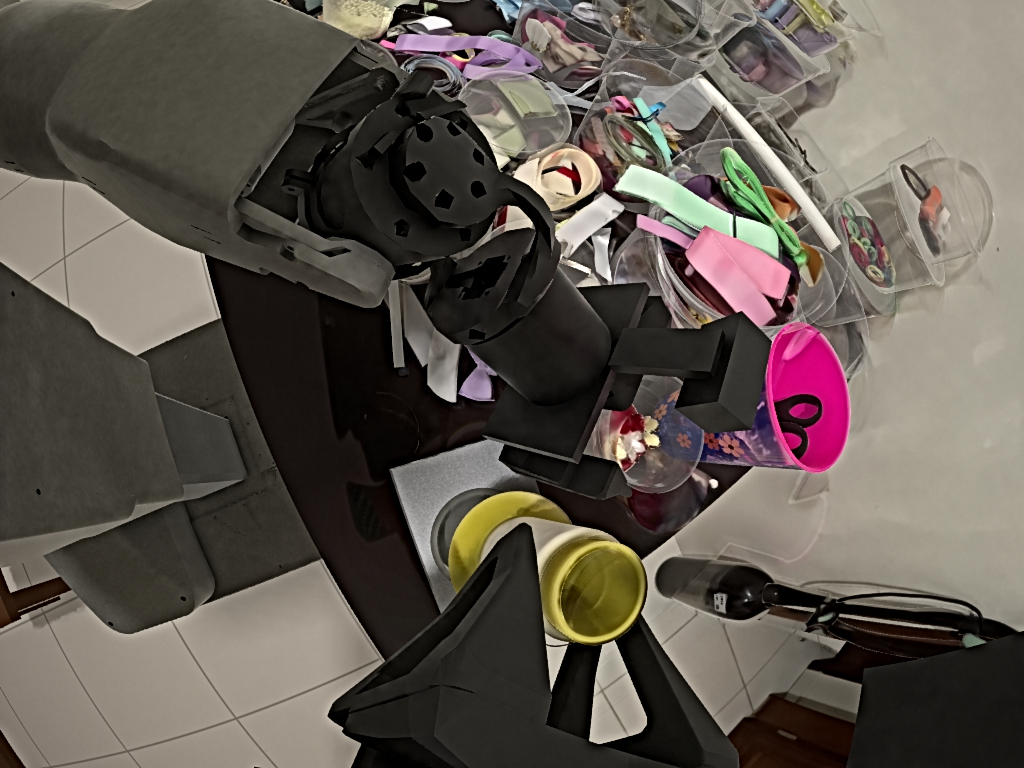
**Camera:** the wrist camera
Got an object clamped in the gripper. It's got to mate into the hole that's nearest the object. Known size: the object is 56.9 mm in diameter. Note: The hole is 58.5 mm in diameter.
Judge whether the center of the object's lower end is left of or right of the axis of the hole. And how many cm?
Left, 1.06 cm

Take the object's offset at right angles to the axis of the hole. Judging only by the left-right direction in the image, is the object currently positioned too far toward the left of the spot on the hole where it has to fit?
Yes

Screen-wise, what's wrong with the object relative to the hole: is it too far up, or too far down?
It's too far up on the screen.

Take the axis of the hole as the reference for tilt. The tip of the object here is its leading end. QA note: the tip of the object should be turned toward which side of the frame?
Right

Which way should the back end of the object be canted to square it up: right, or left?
It should be canted left.

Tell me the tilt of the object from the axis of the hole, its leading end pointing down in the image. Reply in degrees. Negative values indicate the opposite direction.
3

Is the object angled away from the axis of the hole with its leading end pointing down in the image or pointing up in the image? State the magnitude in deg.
Down, 3°

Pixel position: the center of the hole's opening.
(483, 540)

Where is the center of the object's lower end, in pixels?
(516, 559)

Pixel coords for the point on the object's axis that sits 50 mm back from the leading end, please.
(571, 580)

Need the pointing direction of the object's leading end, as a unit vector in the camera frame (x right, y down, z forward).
[-0.33, 0.23, 0.92]

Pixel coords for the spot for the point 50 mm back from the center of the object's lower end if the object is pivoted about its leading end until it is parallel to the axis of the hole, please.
(567, 589)

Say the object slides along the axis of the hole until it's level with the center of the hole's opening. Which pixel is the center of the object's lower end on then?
(466, 528)
